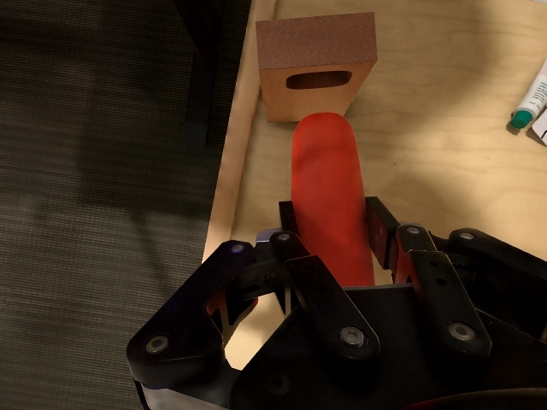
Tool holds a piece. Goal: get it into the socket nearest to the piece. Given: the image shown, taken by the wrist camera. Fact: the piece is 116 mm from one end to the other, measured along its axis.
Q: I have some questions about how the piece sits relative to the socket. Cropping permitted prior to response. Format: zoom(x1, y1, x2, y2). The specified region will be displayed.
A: zoom(170, 0, 510, 340)
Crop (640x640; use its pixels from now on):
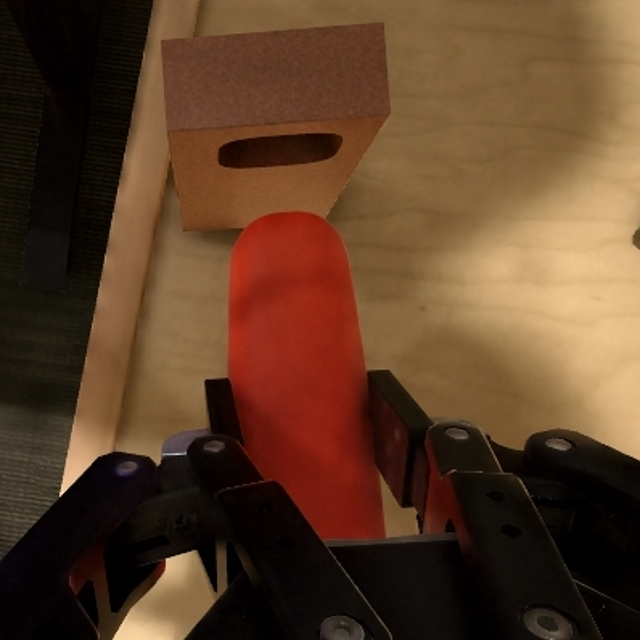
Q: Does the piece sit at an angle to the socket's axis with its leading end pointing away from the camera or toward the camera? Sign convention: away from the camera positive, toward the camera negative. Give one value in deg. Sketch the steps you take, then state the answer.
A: If it were straight, the piece would be seen about 73° from end-on
It's seen about 70° from end-on
Its back end leans 73 - 70 = 3° toward the camera, so its leading end points away from the camera
Answer: 3
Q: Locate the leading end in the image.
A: (283, 217)
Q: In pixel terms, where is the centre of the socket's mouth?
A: (278, 151)
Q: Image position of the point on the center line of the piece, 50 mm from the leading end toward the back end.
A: (295, 386)
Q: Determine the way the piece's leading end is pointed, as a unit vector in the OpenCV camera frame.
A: [-0.06, -1.00, 0.08]
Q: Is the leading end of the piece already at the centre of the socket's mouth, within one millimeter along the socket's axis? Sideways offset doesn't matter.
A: No
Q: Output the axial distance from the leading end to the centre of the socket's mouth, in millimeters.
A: 18.3 mm
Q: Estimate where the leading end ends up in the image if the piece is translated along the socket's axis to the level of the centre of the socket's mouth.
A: (279, 155)
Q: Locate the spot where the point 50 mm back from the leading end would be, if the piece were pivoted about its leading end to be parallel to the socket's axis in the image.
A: (295, 386)
